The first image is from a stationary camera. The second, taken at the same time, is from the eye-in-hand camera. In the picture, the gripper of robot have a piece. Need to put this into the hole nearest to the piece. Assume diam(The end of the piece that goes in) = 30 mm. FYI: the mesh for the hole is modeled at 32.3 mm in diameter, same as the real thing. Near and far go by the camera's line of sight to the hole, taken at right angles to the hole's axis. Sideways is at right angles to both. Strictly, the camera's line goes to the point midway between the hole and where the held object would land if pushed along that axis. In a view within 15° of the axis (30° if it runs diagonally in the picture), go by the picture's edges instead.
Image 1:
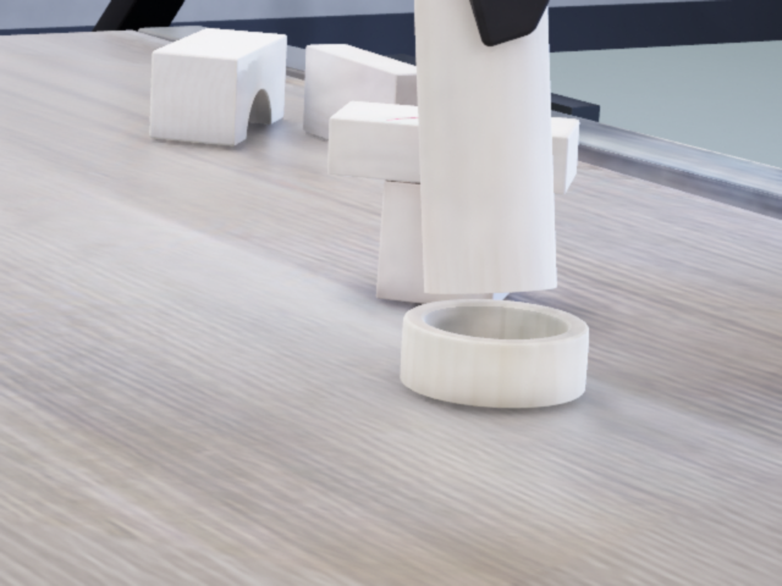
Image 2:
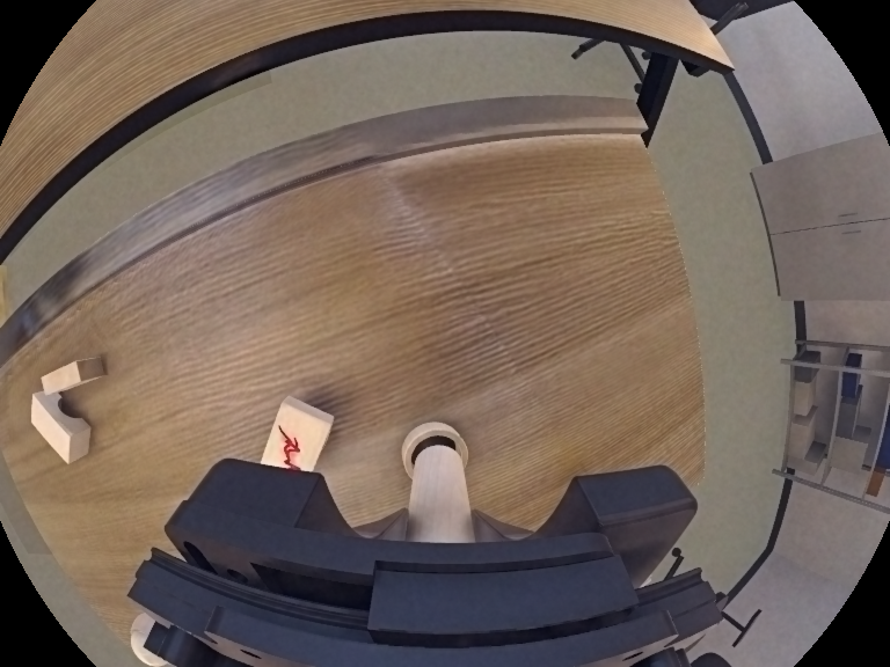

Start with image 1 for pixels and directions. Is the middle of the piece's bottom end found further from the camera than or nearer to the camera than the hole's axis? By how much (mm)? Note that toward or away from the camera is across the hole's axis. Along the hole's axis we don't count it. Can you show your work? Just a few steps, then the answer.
Image 1: leading end at (490, 289), hole at (496, 319)
Image 2: leading end at (438, 466), hole at (436, 459)
Let g be the gap along the axis, d the offset away from image 1's camera, and s the offset to the right in image 1
s ≈ -1.8 mm
In image 1 it looks 6.7 mm out along the axis: 0.97 g + 0.24 d = 6.7
In image 2 it looks -0.9 mm across the axis (right is positive): -0.74 d + 0.67 s = -0.9
Solving: g = 7.0 mm, d = -0.4 mm
Answer: nearer, 0.4 mm

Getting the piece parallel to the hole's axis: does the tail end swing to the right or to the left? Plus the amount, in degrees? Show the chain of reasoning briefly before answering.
Leading end at (490, 289)
50 mm back along its center line: (482, 68)
If it were straight, that would be at (504, 71)
The difference has a component of 22.5 px to the left
At about 4.47 px/mm, that's 22.5 / 4.47 = 5.0 mm
Its tail end leans asin(5.0 / 50) = 6° that way, so its leading end points to the right
Answer: right, 6°

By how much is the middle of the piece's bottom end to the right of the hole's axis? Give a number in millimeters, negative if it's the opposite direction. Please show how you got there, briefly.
Leading end at (490, 289), hole at (496, 319)
Gap along the axis ≈ 7.0 mm
Pushed straight in, it lands at (488, 319)
Its miss has a component of 8.0 px to the left
Scale that way ≈ 4.41 px/mm
Offset = 8.0 / 4.41 = 1.8 mm
Answer: -1.8

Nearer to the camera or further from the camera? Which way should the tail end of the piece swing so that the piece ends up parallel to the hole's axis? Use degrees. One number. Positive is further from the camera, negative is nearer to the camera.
-10
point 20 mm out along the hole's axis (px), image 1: (502, 233)
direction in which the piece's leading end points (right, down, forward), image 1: [0.04, 1.00, 0.05]
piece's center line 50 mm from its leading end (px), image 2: (439, 512)
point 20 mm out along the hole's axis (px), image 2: (443, 472)
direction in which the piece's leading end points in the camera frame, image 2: [-0.02, -0.09, 1.00]
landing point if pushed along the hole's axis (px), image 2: (436, 462)

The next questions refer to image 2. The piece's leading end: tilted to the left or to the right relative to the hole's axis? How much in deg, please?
right, 11°
